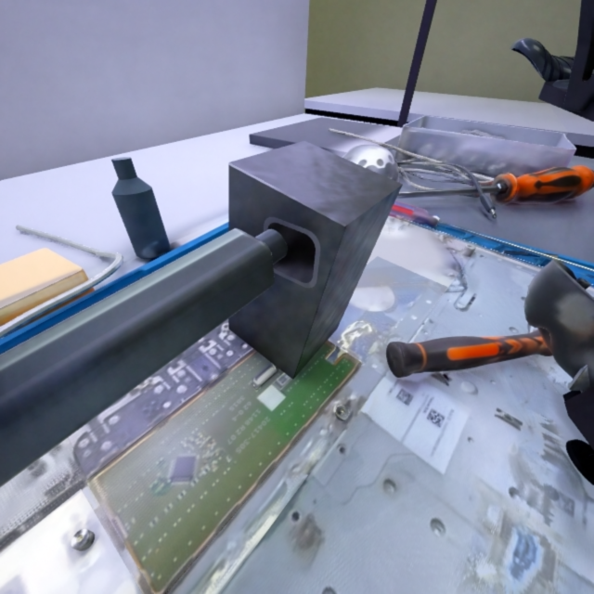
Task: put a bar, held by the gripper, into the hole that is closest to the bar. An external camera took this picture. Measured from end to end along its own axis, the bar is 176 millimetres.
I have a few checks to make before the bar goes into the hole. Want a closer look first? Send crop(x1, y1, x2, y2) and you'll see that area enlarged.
crop(90, 150, 400, 460)
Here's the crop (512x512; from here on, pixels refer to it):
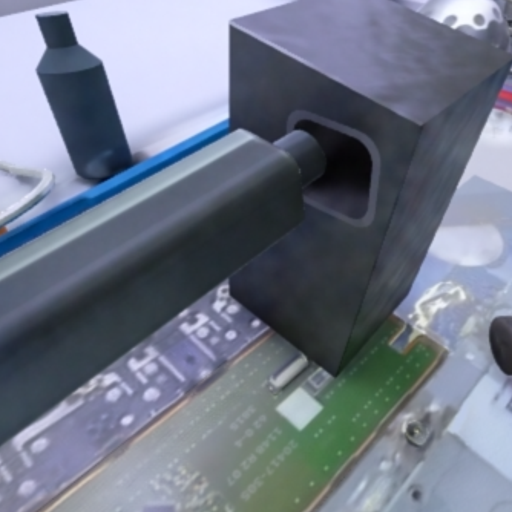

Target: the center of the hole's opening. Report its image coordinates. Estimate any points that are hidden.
[330, 170]

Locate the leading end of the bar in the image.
[308, 153]

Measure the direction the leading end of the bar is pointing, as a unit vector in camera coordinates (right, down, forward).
[0.66, -0.54, 0.52]

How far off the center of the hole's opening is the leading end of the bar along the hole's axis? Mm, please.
3 mm

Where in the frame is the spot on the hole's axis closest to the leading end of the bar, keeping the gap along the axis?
[321, 176]

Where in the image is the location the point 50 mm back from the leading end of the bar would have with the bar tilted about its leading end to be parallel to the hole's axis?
[49, 312]

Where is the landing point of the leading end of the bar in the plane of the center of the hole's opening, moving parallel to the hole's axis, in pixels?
[317, 147]

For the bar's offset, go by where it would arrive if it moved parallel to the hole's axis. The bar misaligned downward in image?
No

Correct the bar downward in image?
Yes

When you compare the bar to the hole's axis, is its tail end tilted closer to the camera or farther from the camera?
Farther

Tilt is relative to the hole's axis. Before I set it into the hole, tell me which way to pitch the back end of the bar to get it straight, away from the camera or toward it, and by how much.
Toward the camera by 8°
